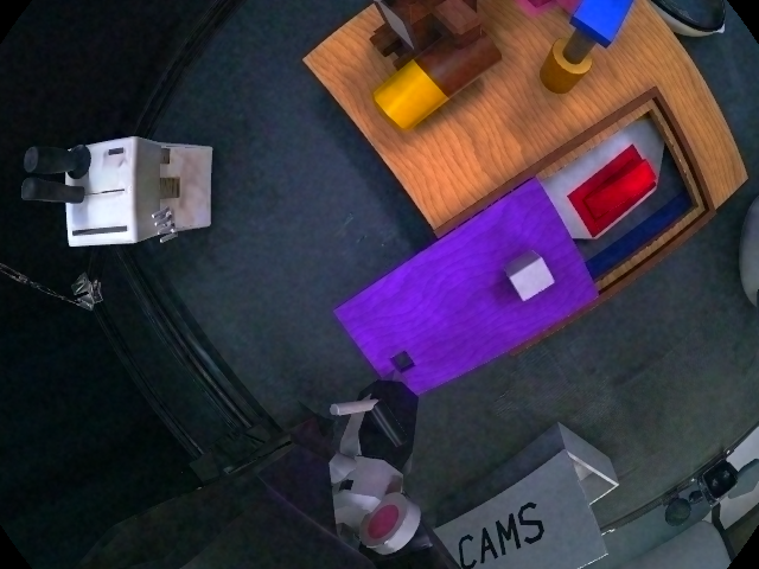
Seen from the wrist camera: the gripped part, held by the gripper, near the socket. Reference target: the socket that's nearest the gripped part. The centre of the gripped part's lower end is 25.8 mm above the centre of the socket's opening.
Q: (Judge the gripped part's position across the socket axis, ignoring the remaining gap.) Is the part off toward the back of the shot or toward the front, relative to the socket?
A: Toward the front
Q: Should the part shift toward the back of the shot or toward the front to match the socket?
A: Toward the back
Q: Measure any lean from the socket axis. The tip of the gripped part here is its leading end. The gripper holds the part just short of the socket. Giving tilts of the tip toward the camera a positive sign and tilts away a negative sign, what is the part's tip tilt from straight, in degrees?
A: -2°
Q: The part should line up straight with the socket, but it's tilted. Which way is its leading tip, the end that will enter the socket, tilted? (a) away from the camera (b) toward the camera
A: a
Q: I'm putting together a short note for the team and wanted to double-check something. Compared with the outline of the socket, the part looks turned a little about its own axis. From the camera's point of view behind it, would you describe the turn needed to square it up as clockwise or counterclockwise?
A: Clockwise
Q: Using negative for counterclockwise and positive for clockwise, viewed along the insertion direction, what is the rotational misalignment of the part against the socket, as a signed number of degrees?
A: -9°
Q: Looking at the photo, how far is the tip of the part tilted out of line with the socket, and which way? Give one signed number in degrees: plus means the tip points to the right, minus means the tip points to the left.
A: -6°
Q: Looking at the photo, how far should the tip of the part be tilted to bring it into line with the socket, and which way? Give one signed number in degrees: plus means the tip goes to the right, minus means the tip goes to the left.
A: 6°
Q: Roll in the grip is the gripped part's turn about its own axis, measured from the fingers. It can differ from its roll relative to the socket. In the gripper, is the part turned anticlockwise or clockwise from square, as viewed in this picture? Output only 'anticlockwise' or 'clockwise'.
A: anticlockwise
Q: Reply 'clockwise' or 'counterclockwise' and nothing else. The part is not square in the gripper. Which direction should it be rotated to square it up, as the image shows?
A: clockwise
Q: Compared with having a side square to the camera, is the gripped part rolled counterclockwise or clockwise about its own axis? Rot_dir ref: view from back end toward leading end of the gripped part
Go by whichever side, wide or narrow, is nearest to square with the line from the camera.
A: Clockwise
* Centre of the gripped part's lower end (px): x=395, y=376
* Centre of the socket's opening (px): x=402, y=362
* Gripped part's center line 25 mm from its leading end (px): x=388, y=405
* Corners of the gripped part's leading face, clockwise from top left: x=384, y=375, x=395, y=366, x=406, y=377, x=395, y=385
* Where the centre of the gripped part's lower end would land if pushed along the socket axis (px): x=405, y=353
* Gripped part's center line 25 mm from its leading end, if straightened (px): x=382, y=404
